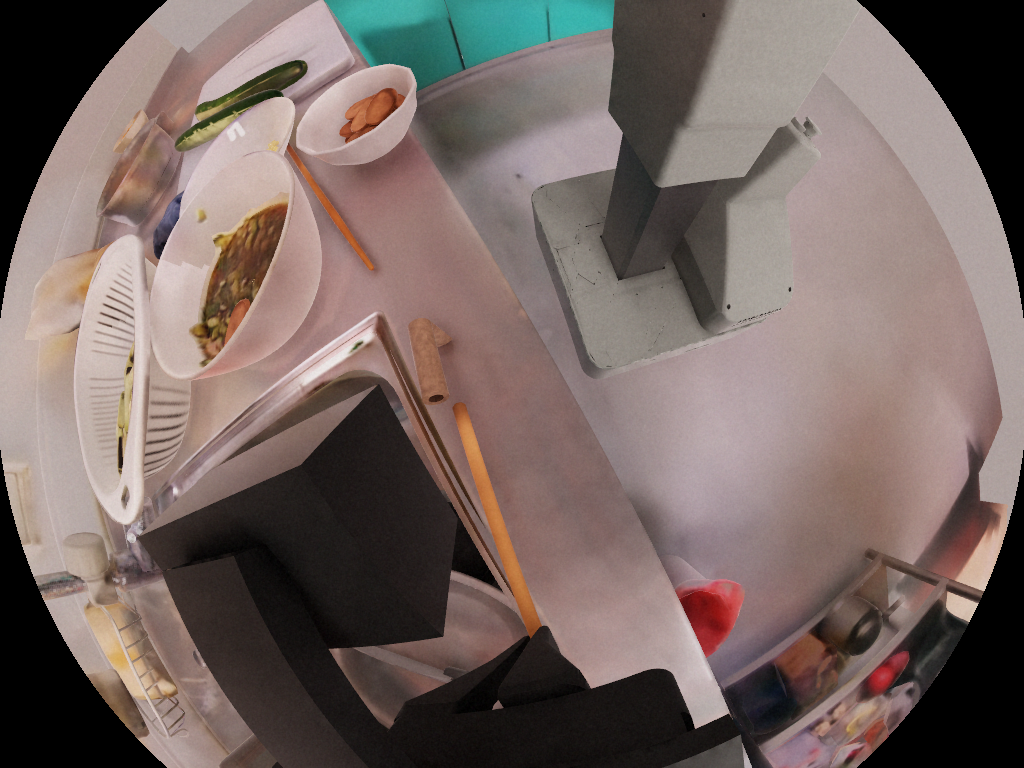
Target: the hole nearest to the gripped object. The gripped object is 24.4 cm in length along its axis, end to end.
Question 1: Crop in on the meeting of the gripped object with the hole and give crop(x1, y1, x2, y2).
crop(410, 370, 510, 470)
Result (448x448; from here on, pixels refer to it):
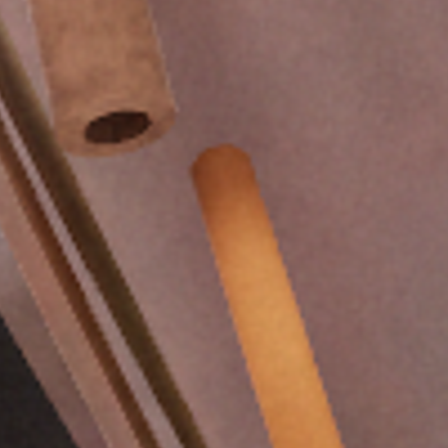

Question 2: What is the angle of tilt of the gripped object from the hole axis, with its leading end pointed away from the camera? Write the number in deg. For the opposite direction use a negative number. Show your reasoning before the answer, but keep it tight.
If it were straight, the gripped object would be seen about 65° from end-on
It's seen about 66° from end-on
Its tail end leans 66 - 65 = 1° farther from the camera, so its leading end points closer to the camera
Answer: -1

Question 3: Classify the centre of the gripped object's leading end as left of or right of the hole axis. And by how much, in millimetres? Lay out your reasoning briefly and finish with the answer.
Leading end at [216, 155], hole at [116, 127]
Gap along the axis ≈ 5.5 mm
Pushed straight in, it lands at [204, 112]
Its miss has a component of 89.0 px right
Scale that way ≈ 8.89 px/mm
Offset = 89.0 / 8.89 = 10.0 mm
Answer: 10.0 mm right

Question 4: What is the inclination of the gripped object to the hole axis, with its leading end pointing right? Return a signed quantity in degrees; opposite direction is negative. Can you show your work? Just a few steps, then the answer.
Leading end at [216, 155]
30 mm back along its center line: [294, 405]
If it were straight, that would be at [288, 406]
The difference has a component of 6.0 px right
At about 9.57 px/mm, that's 6.0 / 9.57 = 0.6 mm
Its tail end leans asin(0.6 / 30) = 1° that way, so its leading end points left
Answer: -1
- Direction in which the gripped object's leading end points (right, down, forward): [-0.32, -0.85, 0.42]
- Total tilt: 2 deg
